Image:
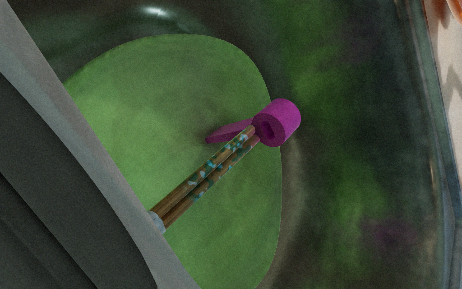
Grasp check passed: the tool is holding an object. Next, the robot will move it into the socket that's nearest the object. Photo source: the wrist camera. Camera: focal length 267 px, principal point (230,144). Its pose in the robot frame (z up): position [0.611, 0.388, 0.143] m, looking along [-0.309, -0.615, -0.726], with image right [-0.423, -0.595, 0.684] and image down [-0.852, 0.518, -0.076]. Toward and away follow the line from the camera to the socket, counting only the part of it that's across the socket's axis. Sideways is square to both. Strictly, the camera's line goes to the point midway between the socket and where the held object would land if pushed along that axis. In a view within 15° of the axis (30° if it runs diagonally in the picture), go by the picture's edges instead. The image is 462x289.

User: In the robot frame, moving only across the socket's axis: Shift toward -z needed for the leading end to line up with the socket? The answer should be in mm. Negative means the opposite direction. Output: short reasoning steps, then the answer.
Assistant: Move toward the bottom of the picture ≈ 5.1 mm, along [-0.90, 0.00, 0.44]
Move further from the camera ≈ -3.3 mm, along [-0.44, 0.00, -0.90]
z: 5.1 × 0.44 + -3.3 × -0.9 = 5.2 mm
Answer: -5.2
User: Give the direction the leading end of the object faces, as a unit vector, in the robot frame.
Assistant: [-0.01, -1.00, 0.00]
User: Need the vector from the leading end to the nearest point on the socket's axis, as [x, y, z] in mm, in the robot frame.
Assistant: [-3.1, 0.0, 5.3]
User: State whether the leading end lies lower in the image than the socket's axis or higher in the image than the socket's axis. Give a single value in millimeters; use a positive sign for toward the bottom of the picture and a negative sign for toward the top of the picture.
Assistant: -5.1
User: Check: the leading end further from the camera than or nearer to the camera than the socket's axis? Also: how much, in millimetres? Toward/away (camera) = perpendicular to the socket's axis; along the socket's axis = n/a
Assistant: further, 3.3 mm
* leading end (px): (254,132)
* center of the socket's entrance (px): (267,130)
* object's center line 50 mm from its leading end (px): (208,174)
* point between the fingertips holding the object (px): (136,229)
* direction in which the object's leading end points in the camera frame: [0.60, -0.51, 0.62]
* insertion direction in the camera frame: [0.59, -0.52, 0.61]
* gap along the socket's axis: 7.6 mm
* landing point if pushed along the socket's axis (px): (260,127)
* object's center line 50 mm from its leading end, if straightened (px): (208,174)
